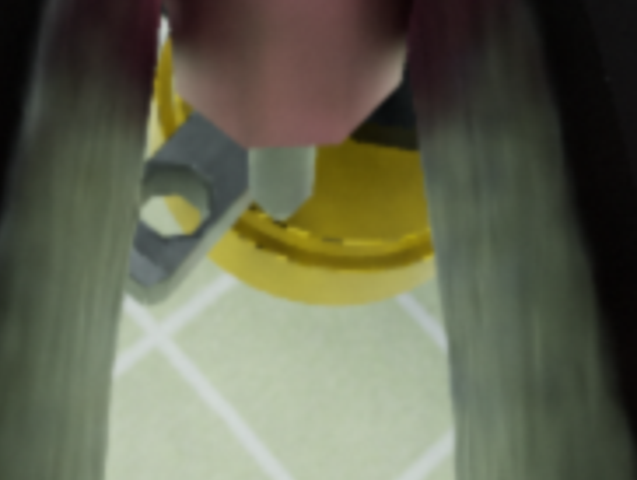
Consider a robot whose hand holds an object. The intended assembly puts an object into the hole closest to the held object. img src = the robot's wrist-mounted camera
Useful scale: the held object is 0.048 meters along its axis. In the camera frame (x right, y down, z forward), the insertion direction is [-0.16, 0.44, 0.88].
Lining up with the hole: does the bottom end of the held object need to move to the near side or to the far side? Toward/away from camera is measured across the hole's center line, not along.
far side
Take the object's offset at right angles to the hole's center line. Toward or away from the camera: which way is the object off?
Toward the camera
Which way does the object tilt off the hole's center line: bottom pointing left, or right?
right
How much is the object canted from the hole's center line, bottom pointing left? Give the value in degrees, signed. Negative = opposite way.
-8
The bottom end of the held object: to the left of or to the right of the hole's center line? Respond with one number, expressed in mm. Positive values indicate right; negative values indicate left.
+9.1
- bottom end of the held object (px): (279, 209)
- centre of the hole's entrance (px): (174, 200)
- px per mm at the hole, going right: 10.9
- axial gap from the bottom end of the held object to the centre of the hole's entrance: 10.5 mm
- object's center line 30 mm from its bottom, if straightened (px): (348, 29)
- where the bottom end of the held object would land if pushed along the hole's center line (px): (262, 254)
